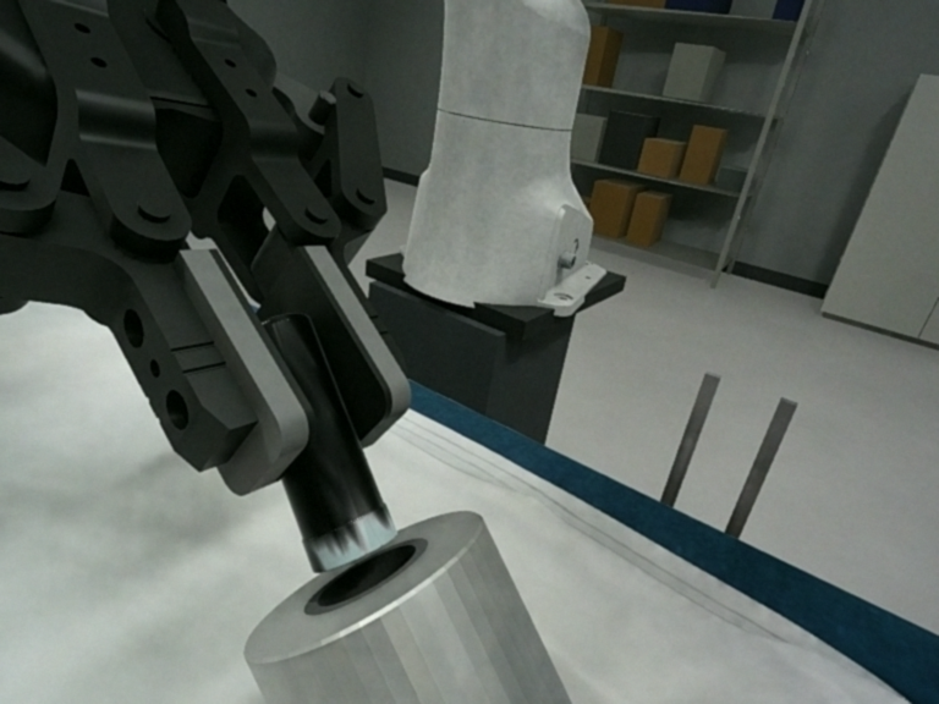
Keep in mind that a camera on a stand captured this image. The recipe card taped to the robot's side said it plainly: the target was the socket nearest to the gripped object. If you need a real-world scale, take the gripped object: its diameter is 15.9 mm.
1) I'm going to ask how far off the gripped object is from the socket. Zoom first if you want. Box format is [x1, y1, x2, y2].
[50, 214, 540, 704]
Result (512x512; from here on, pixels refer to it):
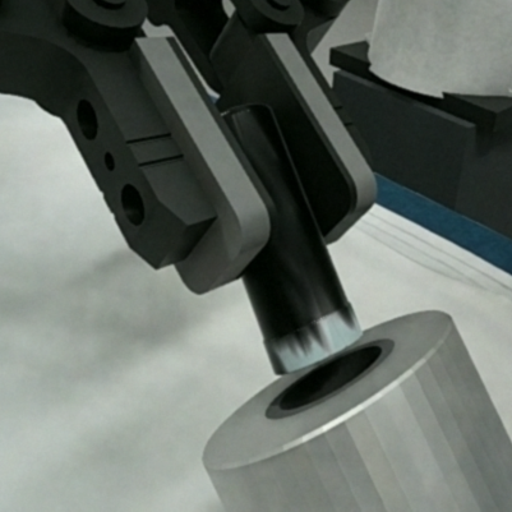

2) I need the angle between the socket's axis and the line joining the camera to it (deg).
77°

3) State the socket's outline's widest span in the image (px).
118 px

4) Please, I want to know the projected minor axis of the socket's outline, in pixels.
27 px

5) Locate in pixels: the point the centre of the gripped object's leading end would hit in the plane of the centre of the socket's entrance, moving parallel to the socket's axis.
[330, 376]

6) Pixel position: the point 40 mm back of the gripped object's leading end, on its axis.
[238, 140]

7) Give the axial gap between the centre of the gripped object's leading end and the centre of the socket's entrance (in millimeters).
4.1 mm

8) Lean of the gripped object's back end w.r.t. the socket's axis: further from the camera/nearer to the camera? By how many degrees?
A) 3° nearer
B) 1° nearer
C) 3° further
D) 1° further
C

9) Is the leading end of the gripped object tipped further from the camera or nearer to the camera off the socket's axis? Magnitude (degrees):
nearer, 3°

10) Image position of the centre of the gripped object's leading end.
[319, 354]

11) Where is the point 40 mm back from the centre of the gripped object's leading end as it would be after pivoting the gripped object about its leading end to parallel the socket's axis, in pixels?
[219, 145]

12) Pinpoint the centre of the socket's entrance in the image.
[331, 376]

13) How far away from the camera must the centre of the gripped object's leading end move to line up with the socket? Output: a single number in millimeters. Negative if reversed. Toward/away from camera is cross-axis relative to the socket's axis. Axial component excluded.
-0.5

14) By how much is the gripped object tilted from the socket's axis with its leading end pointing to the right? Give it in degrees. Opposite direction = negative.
-5

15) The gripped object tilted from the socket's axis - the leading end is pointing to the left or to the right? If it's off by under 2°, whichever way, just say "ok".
left

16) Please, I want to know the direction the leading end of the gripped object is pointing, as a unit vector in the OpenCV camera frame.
[0.38, 0.92, -0.09]
